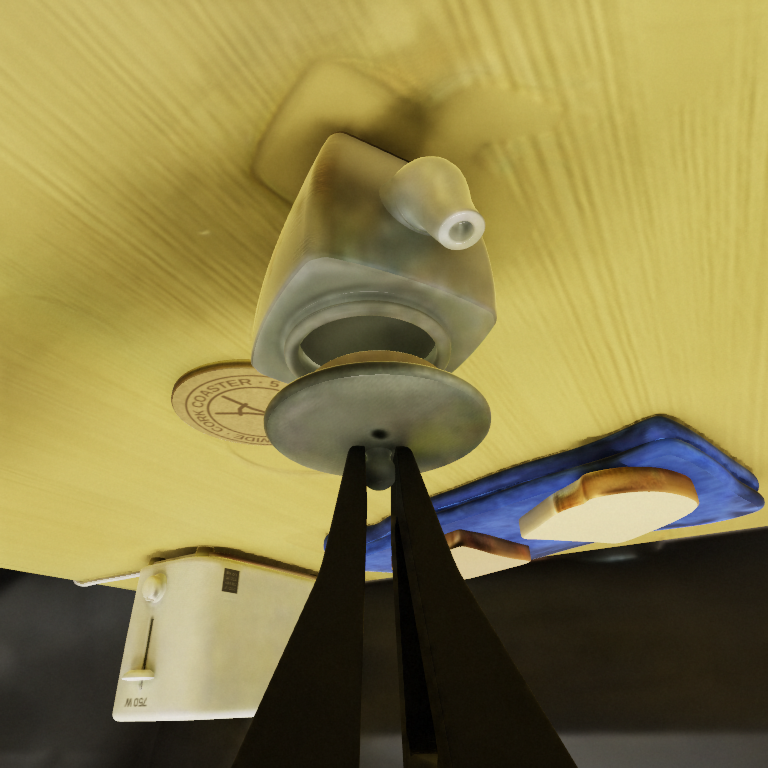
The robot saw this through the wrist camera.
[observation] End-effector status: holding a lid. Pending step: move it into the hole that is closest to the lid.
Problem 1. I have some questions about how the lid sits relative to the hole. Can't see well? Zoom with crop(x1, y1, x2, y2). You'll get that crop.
crop(220, 180, 620, 580)
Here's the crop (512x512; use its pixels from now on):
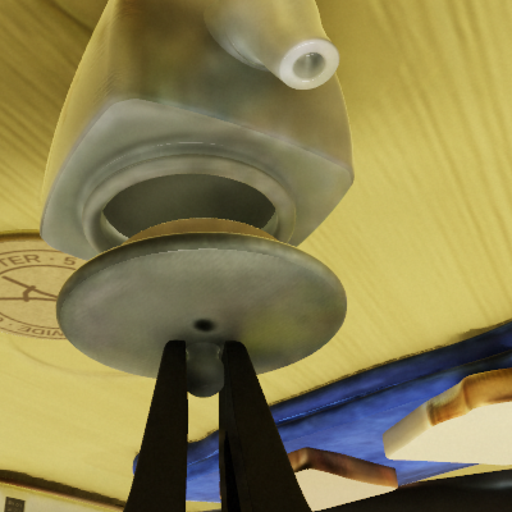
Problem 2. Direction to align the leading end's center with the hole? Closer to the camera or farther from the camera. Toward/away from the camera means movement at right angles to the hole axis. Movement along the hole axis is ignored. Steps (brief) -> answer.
Leading end at [200, 270], hole at [190, 232]
Gap along the axis ≈ 15.3 mm
Pushed straight in, it lands at [199, 209]
Its miss has a component of 23.4 px closer to the camera
Scale that way ≈ 2.61 px/mm
Offset = 23.4 / 2.61 = 9.0 mm
So: farther
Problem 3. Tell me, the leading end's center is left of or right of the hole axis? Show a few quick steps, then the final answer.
Leading end at [200, 270], hole at [190, 232]
Gap along the axis ≈ 15.3 mm
Pushed straight in, it lands at [199, 209]
Its miss has a component of 9.9 px right
Scale that way ≈ 4.54 px/mm
Offset = 9.9 / 4.54 = 2.2 mm
So: right
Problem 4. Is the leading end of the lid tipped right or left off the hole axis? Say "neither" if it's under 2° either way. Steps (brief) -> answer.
Leading end at [200, 270]
20 mm back along its center line: [203, 361]
If it were straight, that would be at [202, 362]
The difference has a component of 0.2 px right
At about 5.36 px/mm, that's 0.2 / 5.36 = 0.0 mm
Its back end leans asin(0.0 / 20) = 0° that way
So: neither
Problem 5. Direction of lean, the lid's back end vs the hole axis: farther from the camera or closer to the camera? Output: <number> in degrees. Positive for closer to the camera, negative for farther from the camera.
1
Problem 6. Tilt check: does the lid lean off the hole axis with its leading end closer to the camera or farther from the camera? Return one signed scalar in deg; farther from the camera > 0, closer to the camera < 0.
1
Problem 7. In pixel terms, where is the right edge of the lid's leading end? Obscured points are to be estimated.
[291, 268]
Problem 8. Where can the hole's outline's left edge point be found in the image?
[98, 233]
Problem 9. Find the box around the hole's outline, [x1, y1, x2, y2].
[99, 175, 280, 277]
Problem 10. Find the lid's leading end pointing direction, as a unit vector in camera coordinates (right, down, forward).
[-0.03, -0.84, 0.54]
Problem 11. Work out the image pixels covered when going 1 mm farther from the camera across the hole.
2.5
